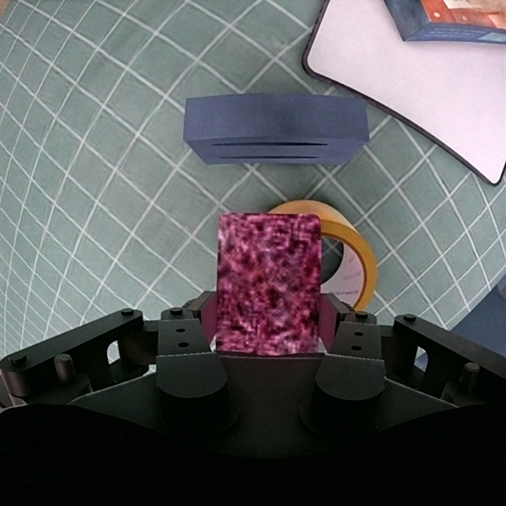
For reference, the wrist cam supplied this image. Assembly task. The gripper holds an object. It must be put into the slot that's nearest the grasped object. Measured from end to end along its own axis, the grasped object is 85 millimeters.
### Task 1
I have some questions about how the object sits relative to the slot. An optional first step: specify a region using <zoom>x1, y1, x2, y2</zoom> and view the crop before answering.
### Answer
<zoom>130, 120, 420, 410</zoom>
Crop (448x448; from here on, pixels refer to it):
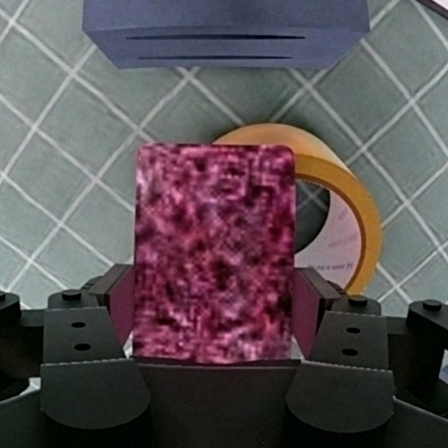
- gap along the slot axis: 0.032 m
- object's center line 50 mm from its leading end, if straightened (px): (215,283)
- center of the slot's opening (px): (215,57)
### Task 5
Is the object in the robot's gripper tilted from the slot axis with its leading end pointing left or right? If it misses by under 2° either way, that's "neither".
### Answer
neither
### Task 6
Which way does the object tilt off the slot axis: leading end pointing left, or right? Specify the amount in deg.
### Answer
right, 1°
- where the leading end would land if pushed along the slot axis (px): (215,55)
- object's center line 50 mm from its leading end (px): (213,287)
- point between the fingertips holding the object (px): (213,297)
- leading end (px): (216,143)
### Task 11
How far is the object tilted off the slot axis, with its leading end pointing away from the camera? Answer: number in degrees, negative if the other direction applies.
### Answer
10
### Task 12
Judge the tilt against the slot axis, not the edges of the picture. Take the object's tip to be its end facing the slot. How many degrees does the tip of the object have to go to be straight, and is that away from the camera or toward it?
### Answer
10°, toward the camera
